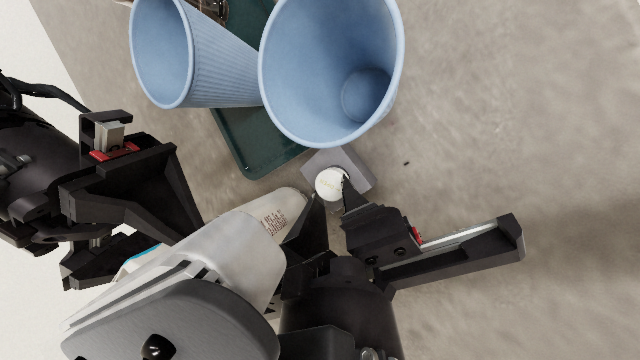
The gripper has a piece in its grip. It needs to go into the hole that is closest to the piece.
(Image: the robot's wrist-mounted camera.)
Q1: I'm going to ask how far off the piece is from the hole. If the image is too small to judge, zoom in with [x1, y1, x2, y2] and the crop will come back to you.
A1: [310, 130, 410, 230]
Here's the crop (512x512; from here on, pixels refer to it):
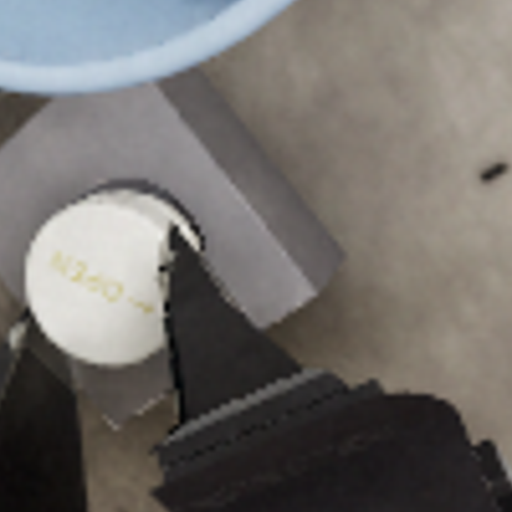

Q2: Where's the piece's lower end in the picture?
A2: [125, 268]

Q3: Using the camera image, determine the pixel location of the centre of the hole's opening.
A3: [130, 256]

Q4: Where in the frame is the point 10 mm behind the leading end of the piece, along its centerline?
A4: [110, 280]

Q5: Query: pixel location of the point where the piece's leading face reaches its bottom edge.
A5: [123, 344]

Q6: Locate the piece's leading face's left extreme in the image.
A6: [51, 260]

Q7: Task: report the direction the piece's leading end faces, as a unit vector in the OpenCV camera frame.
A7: [0.35, -0.20, 0.91]

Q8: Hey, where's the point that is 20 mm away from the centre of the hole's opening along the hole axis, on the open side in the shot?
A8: [88, 282]

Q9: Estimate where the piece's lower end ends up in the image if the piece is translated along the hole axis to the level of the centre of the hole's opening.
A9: [145, 255]

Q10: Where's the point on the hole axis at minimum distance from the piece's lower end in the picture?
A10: [110, 269]

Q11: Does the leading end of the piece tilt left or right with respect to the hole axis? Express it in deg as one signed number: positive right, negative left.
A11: -6

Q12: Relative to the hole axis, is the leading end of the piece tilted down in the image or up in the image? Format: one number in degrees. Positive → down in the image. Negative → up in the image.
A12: 3
